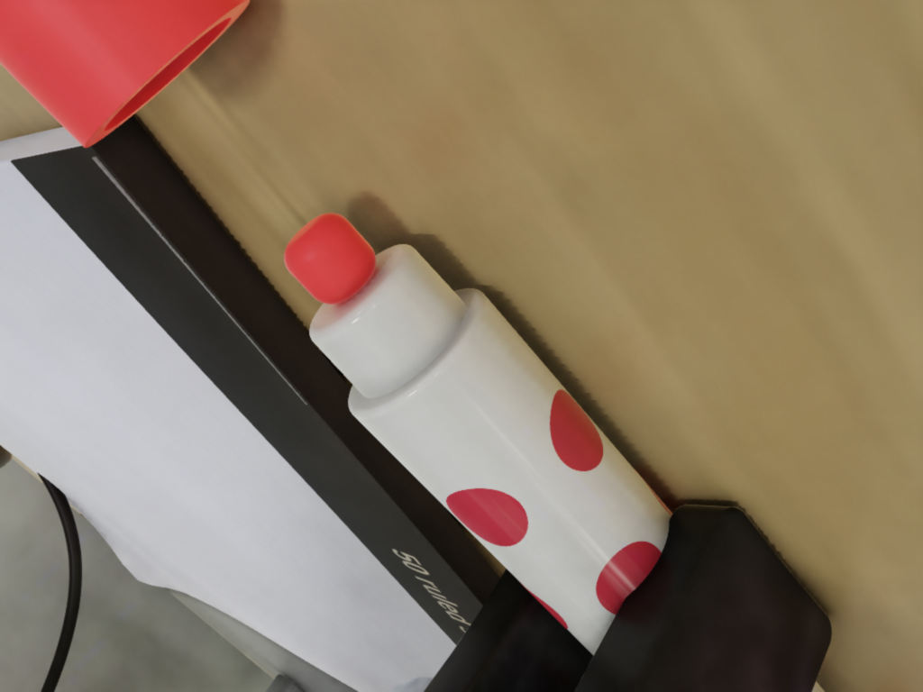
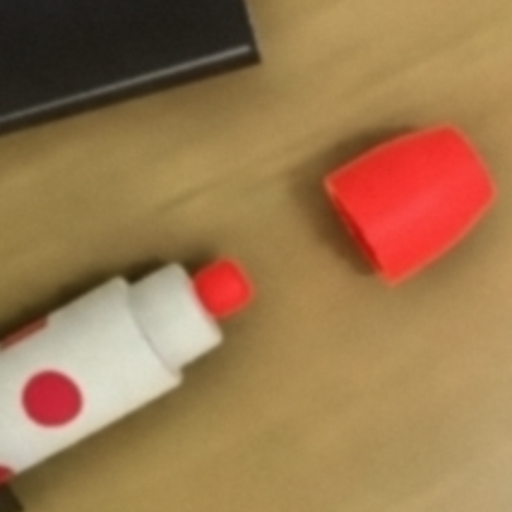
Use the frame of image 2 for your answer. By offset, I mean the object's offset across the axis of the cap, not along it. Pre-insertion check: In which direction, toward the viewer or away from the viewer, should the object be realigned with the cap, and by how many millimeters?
Toward the viewer, 1.2 mm
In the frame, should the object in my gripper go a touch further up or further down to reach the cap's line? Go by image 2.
down
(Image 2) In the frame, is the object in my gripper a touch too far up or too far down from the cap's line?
up
